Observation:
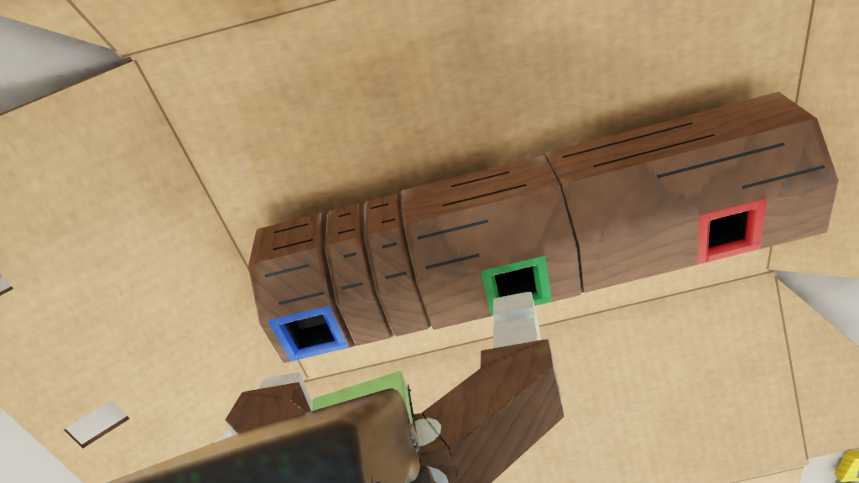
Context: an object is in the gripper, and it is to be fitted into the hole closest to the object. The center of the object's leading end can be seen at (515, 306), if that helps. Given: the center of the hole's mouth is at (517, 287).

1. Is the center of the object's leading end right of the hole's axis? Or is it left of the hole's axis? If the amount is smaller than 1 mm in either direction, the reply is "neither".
left
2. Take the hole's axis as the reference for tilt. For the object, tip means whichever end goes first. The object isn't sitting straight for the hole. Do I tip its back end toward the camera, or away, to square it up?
Away
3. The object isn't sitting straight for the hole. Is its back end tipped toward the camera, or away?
Toward
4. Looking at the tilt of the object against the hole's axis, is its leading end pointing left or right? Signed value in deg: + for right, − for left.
7
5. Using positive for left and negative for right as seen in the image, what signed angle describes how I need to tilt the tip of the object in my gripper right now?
7°
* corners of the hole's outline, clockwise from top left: (493, 276), (535, 266), (540, 297), (499, 307)
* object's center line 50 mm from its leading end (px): (523, 408)
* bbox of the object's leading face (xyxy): [496, 289, 534, 322]
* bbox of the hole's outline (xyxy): [493, 266, 540, 307]
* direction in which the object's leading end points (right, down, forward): [0.10, -0.39, 0.91]
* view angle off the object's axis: 29°
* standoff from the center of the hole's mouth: 8.1 mm
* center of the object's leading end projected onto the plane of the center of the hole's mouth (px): (510, 289)
